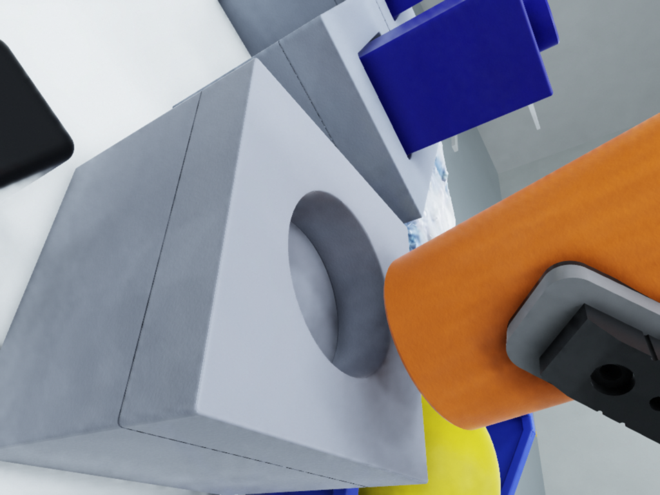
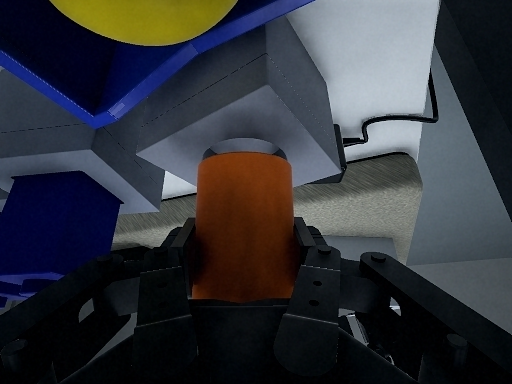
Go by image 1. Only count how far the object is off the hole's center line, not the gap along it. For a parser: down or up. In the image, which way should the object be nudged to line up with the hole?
up
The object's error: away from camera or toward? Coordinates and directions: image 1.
Away from the camera.
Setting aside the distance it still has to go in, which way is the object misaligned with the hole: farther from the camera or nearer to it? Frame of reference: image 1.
Farther
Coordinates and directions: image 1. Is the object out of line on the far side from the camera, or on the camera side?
On the far side from the camera, 10 mm.
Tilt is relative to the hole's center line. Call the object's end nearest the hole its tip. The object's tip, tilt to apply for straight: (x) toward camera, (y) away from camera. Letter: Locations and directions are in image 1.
x
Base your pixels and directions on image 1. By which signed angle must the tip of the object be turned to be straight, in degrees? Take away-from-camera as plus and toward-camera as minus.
-5.3°
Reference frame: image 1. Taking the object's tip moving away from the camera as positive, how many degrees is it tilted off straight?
5.3°
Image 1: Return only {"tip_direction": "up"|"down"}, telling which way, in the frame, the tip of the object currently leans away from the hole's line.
{"tip_direction": "down"}
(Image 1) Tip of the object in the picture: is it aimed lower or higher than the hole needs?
lower
